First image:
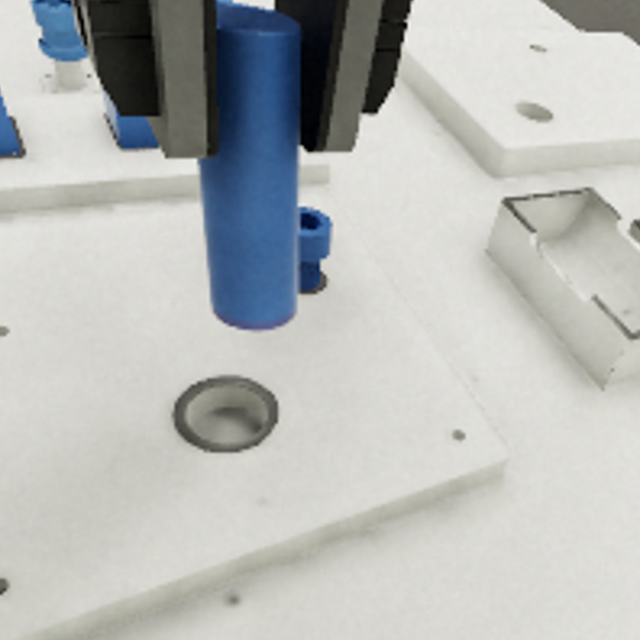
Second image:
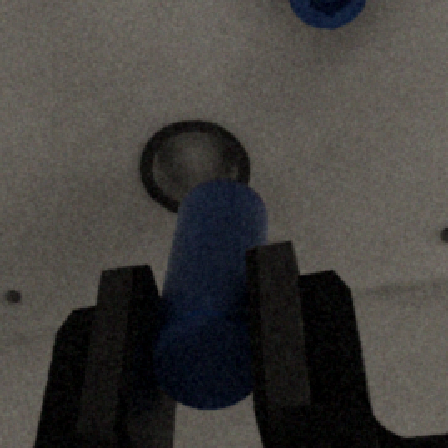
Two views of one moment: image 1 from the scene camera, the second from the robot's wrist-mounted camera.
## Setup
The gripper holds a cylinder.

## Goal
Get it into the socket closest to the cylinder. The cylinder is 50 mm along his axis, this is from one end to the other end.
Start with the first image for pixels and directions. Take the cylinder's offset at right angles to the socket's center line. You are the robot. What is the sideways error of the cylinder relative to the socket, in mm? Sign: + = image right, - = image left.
+6.3 mm
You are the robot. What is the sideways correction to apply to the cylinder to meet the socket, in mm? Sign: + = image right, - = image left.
-6.3 mm
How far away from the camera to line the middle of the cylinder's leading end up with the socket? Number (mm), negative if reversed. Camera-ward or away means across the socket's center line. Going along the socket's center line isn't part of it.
-4.8
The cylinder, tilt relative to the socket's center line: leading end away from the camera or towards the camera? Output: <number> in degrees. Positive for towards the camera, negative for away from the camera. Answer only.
8.0
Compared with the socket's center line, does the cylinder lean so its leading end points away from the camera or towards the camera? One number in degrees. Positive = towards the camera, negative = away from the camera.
8.0
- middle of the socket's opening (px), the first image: [227, 412]
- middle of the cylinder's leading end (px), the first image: [255, 308]
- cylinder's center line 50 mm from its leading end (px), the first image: [247, 19]
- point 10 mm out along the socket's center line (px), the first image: [225, 381]
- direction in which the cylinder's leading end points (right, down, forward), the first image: [-0.19, 0.74, 0.64]
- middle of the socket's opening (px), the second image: [194, 169]
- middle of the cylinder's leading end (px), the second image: [222, 219]
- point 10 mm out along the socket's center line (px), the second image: [191, 195]
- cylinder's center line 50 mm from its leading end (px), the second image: [210, 359]
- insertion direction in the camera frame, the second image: [0.15, -0.50, 0.85]
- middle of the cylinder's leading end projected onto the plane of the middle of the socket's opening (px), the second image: [228, 150]
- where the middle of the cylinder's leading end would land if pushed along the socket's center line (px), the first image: [256, 394]
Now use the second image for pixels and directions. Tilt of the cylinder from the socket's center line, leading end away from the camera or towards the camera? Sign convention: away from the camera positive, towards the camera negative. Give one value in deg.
8.0
